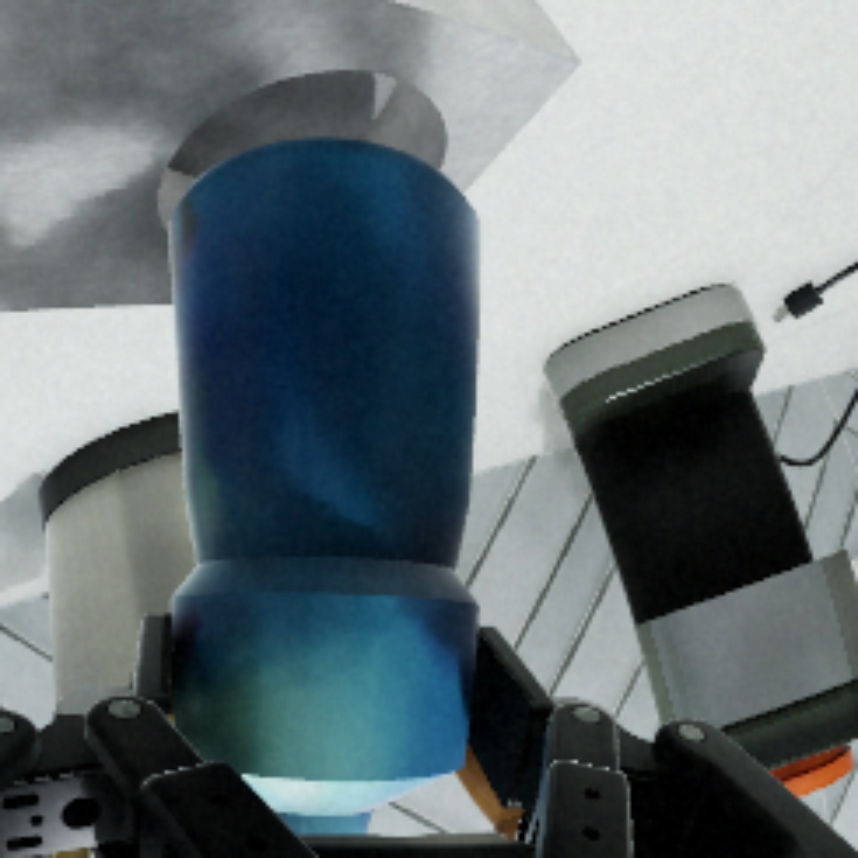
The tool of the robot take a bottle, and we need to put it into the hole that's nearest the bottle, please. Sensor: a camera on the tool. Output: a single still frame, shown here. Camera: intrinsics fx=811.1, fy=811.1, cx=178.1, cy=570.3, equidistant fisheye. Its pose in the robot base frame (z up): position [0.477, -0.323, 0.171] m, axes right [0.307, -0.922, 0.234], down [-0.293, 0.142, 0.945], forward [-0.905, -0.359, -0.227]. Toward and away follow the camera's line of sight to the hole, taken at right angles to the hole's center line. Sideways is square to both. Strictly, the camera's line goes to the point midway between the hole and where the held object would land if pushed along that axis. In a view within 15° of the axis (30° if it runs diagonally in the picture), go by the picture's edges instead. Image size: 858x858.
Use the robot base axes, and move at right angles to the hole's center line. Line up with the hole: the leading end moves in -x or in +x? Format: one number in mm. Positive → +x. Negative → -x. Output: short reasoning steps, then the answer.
Move right ≈ -0.3 mm, along [0.65, -0.76, 0.00]
Move away from the camera ≈ -0.6 mm, along [-0.76, -0.65, 0.00]
x: -0.3 × 0.65 + -0.6 × -0.76 = 0.3 mm
=> 0.3
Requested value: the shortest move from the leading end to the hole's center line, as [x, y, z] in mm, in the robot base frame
[0.2, 0.6, 0.0]
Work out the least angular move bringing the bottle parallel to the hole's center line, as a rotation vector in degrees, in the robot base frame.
[12, 13, 0]
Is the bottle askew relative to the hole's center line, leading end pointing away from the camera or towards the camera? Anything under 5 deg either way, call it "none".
none
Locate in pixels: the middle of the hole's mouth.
(307, 180)
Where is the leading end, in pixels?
(324, 218)
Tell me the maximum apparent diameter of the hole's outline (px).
300 px
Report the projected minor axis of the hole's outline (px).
180 px
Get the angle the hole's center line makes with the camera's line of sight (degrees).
53 deg
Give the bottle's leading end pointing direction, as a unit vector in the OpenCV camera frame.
[0.04, -0.99, 0.09]
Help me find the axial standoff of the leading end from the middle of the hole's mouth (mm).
12.2 mm
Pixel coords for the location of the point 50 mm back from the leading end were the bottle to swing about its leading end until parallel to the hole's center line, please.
(396, 404)
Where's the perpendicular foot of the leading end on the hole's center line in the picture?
(323, 217)
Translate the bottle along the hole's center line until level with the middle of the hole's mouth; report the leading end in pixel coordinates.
(308, 181)
